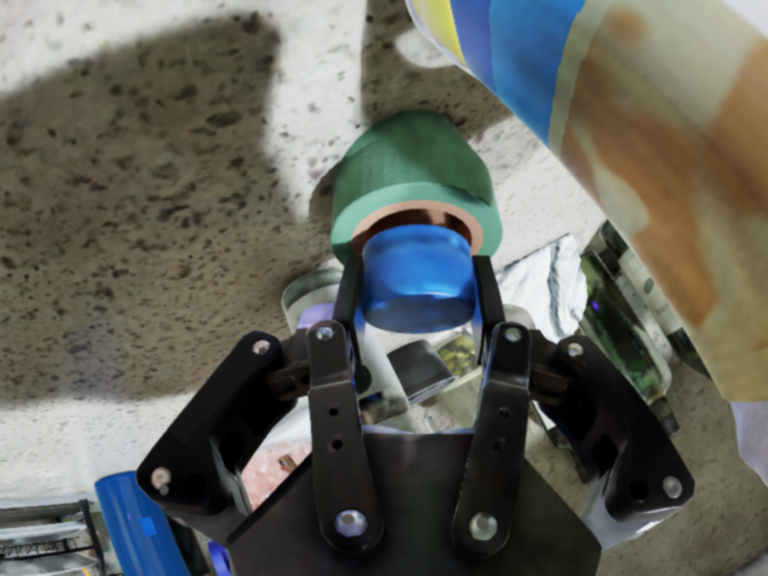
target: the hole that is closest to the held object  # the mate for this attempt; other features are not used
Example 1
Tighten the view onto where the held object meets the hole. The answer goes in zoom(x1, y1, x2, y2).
zoom(310, 120, 540, 350)
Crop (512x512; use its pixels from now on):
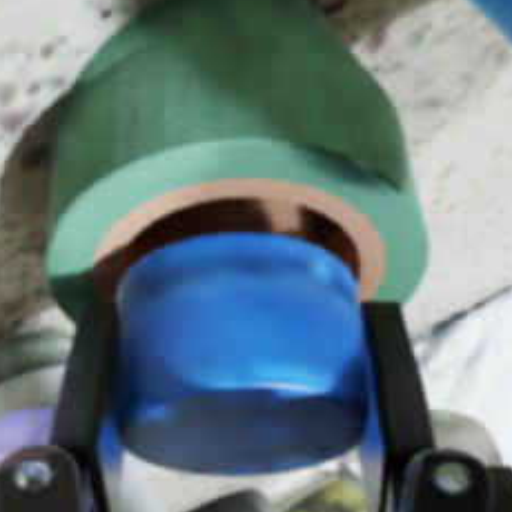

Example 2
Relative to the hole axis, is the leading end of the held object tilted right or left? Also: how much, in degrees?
1° right

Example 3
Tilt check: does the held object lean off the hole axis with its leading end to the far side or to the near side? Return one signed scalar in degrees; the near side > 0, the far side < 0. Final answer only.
6

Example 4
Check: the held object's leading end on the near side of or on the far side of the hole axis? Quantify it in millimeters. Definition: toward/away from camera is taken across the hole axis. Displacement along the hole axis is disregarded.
0.3 mm to the far side

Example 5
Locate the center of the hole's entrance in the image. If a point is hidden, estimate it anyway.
x=238, y=278

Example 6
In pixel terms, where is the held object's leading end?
x=236, y=294

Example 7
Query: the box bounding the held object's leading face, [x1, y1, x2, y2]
[117, 227, 355, 346]

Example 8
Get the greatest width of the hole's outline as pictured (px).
244

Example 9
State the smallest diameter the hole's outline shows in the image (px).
145

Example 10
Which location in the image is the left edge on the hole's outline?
x=116, y=287

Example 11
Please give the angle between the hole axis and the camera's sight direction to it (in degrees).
54

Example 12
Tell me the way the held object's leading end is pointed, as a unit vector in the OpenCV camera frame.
[0.00, -0.91, 0.41]

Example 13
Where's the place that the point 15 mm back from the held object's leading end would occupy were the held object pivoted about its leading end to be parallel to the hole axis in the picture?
x=241, y=369

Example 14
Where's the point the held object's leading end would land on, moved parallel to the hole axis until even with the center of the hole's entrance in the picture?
x=235, y=279

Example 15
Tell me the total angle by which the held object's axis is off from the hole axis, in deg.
6

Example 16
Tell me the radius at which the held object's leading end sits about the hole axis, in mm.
0.7
